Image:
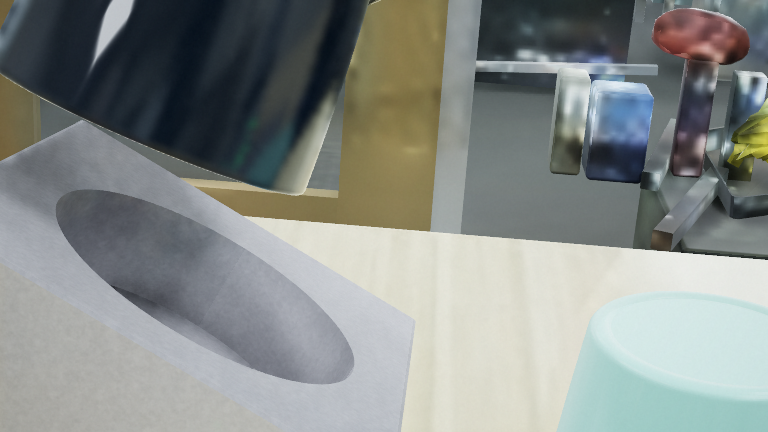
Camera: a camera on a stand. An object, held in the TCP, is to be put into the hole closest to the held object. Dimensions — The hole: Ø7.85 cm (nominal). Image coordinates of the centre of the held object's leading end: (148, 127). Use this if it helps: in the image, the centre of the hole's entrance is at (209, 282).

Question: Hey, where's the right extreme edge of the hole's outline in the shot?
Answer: (354, 364)
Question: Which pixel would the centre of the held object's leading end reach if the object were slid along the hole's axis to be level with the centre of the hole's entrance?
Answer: (98, 215)
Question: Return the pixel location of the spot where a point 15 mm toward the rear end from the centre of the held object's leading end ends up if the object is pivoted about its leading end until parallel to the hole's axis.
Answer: (180, 71)
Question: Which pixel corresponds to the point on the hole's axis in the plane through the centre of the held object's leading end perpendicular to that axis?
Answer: (261, 195)
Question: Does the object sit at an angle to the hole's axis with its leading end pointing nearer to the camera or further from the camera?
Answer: Nearer
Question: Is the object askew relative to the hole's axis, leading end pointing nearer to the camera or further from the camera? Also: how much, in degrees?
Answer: 8° nearer
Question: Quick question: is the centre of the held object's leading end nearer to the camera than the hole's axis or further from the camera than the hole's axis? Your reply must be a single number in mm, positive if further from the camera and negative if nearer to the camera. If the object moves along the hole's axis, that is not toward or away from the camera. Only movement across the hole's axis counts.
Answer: 2
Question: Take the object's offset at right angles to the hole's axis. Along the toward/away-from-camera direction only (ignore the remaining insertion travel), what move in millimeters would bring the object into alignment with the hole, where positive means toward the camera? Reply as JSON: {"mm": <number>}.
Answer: {"mm": 2}
